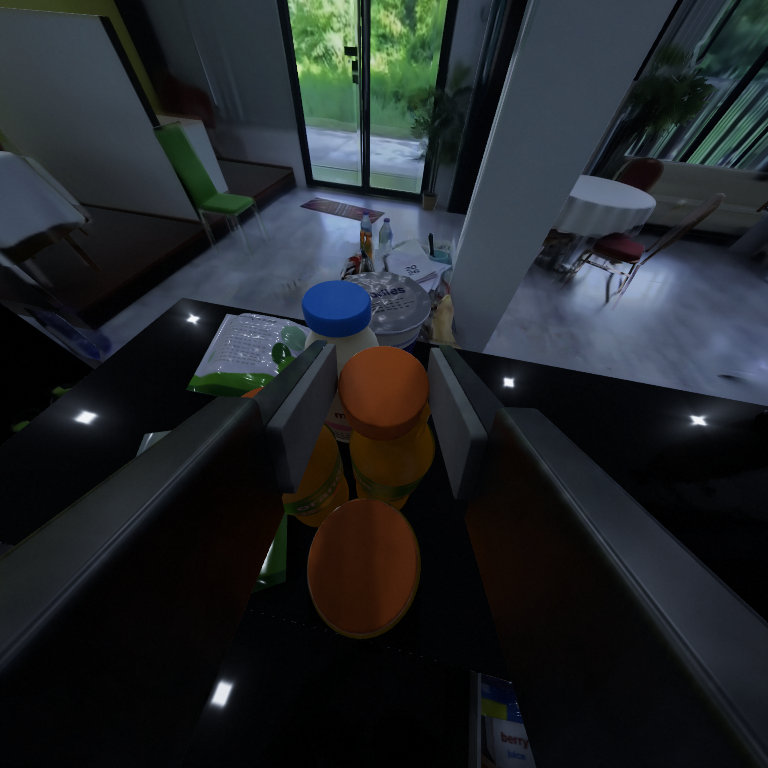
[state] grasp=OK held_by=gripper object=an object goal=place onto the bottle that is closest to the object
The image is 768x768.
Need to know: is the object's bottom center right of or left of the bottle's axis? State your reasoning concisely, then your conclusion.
Bottom at (382,401), bottle at (400,405)
Gap along the axis ≈ 5.1 mm
Pushed straight on, it lands at (382,408)
Its miss has a component of 17.2 px left
Scale that way ≈ 2.33 px/mm
Offset = 17.2 / 2.33 = 7.4 mm
Answer: Left
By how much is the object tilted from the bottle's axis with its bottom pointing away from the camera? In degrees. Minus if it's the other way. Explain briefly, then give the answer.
If it were straight, the object would be seen about 32° from end-on
It's seen about 22° from end-on
Its back end leans 32 - 22 = 10° toward the camera, so its bottom points away from the camera
Answer: +10
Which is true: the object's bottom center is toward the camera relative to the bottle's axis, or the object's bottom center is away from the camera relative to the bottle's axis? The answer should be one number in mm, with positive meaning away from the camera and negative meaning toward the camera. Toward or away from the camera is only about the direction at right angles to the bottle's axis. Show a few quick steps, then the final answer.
Bottom at (382,401), bottle at (400,405)
Gap along the axis ≈ 5.1 mm
Pushed straight on, it lands at (382,408)
Its miss has a component of 5.9 px toward the camera
Scale that way ≈ 2.0 px/mm
Offset = 5.9 / 2.0 = 3.0 mm
Answer: -3.0
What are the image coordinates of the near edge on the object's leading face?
(375,441)
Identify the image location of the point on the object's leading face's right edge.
(422,408)
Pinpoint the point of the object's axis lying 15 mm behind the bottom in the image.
(383,385)
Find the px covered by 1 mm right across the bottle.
2.3
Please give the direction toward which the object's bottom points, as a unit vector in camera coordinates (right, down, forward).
[-0.03, 0.44, 0.90]
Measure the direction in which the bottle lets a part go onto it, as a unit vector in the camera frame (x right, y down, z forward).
[-0.06, 0.59, 0.81]
